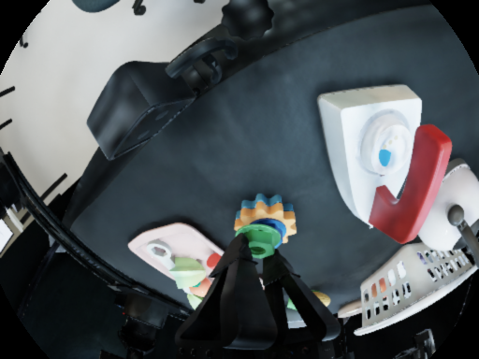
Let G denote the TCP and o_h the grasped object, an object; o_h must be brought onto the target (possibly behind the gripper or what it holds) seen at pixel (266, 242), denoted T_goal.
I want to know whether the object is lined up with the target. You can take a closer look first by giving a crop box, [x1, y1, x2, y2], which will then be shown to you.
[220, 180, 320, 280]
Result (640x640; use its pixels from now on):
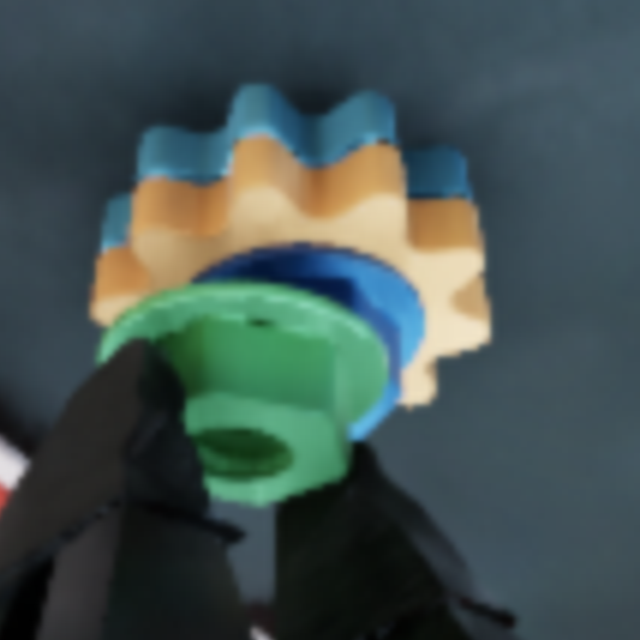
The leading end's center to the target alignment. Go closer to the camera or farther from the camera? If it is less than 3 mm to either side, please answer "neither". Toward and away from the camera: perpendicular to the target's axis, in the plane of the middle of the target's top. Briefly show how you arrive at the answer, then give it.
Leading end at [243, 363], target at [299, 403]
Gap along the axis ≈ 1.6 mm
Pushed straight on, it lands at [244, 352]
Its miss has a component of 50.9 px closer to the camera
Scale that way ≈ 4.7 px/mm
Offset = 50.9 / 4.7 = 10.8 mm
Final answer: Farther
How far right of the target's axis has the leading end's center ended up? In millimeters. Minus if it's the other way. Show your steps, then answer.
Leading end at [243, 363], target at [299, 403]
Gap along the axis ≈ 1.6 mm
Pushed straight on, it lands at [244, 352]
Its miss has a component of 55.5 px left
Scale that way ≈ 8.11 px/mm
Offset = 55.5 / 8.11 = 6.8 mm
Final answer: -6.8
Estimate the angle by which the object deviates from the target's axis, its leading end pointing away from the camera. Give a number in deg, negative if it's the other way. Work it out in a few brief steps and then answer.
If it were straight, the object would be seen about 54° from end-on
It's seen about 58° from end-on
Its rear end leans 58 - 54 = 4° farther from the camera, so its leading end points closer to the camera
Final answer: -4
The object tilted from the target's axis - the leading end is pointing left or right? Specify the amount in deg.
Right, 3°
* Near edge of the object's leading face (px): [240, 277]
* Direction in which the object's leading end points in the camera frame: [0.13, -0.64, 0.76]
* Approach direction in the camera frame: [0.09, -0.58, 0.81]
